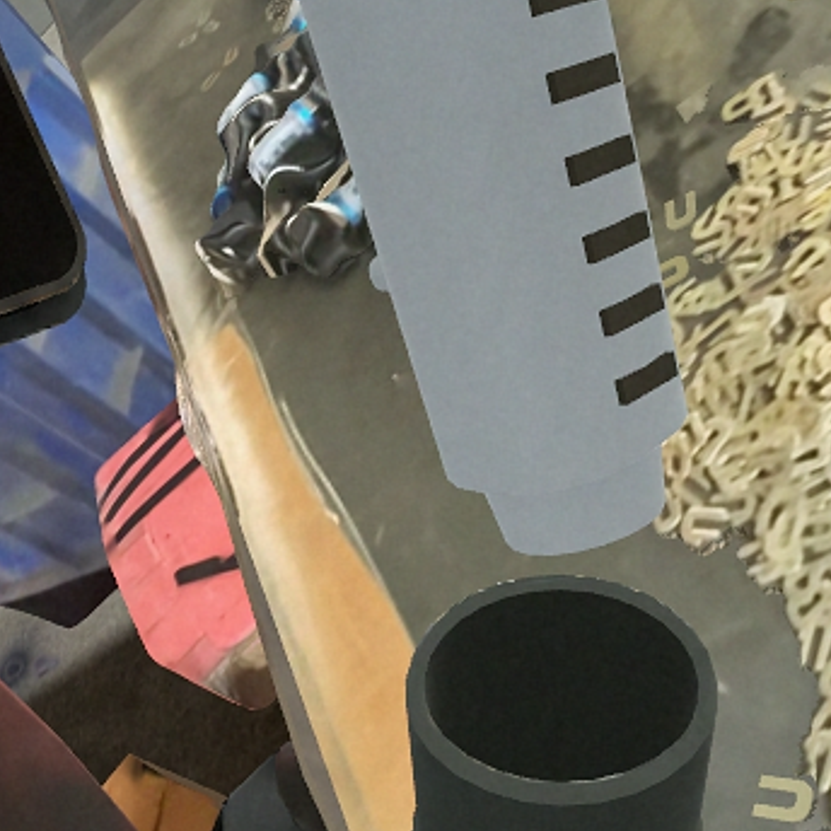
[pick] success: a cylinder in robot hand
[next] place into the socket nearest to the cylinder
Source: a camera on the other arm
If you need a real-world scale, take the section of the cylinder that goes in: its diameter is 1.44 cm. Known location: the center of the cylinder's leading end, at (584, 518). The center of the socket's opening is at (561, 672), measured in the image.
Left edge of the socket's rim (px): (423, 669)
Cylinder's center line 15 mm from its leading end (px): (521, 268)
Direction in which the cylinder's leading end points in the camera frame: [0.27, 0.84, 0.46]
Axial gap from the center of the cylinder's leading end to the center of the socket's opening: 11 mm
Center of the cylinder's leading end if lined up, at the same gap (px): (563, 543)
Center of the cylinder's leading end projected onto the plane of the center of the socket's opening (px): (580, 648)
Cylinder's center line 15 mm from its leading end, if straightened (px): (591, 282)

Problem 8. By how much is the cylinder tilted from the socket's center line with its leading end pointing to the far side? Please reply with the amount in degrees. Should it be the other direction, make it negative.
-16

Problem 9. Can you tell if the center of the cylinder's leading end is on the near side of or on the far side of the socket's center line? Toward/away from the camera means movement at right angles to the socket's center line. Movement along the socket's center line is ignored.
Far side

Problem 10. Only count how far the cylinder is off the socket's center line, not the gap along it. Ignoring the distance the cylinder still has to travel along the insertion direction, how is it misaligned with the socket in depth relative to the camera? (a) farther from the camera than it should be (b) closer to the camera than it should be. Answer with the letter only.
a

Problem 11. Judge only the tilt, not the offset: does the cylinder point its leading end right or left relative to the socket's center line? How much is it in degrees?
15 degrees right

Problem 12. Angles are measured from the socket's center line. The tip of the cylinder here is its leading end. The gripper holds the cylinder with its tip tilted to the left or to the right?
The tip is tilted to the right.
